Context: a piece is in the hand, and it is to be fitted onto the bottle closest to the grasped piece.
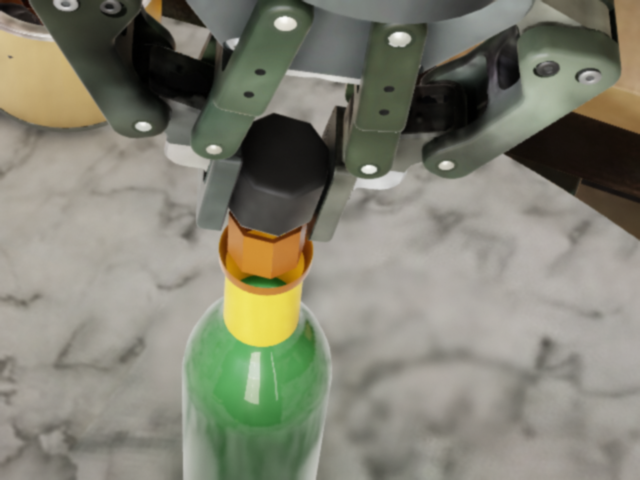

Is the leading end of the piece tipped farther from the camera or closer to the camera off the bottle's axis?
farther
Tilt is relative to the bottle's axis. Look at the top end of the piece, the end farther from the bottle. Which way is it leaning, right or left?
Right
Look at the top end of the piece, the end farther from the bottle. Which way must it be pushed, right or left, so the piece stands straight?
Left
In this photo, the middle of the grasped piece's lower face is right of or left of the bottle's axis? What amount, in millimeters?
left, 0.4 mm
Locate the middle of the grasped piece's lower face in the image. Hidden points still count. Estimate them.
[268, 196]
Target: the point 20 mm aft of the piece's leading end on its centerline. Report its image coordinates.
[282, 155]
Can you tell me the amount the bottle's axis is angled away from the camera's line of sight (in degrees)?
35.1°
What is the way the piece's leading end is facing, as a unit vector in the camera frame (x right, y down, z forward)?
[-0.21, 0.50, 0.84]
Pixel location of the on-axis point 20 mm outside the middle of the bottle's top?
[272, 166]
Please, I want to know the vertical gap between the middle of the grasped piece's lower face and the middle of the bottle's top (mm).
6.2 mm
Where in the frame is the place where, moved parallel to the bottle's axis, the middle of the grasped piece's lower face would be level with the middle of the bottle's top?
[267, 209]
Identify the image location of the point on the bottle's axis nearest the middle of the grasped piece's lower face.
[269, 197]
